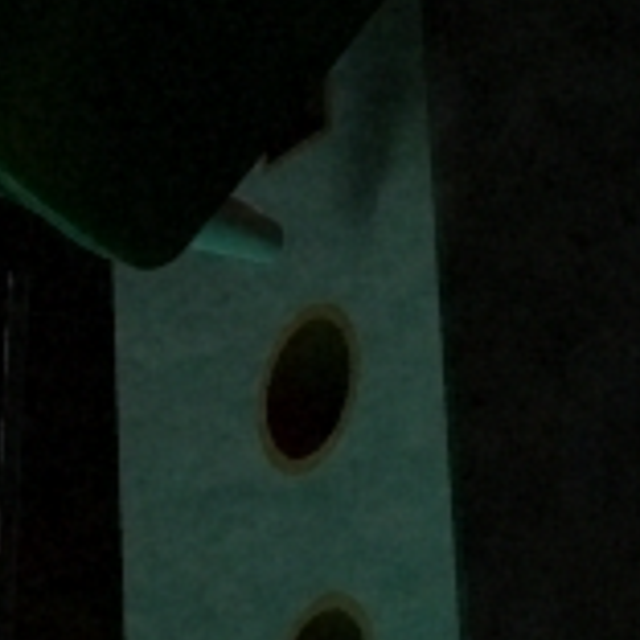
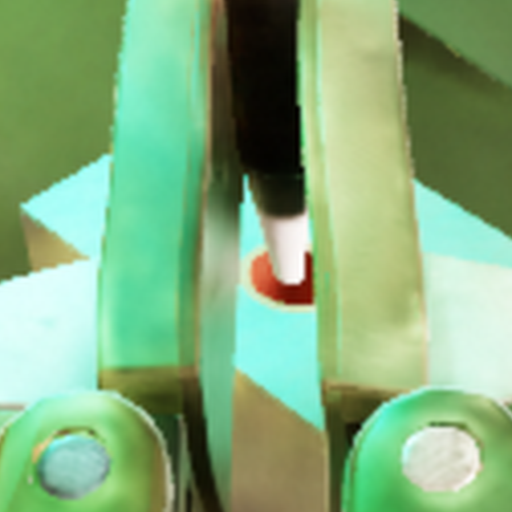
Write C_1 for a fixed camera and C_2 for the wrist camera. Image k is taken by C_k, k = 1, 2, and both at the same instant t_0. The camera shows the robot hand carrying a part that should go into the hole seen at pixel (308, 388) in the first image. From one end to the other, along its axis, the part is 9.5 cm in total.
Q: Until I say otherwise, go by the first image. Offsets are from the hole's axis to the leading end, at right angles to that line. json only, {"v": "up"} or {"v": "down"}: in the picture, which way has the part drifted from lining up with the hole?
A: {"v": "up"}
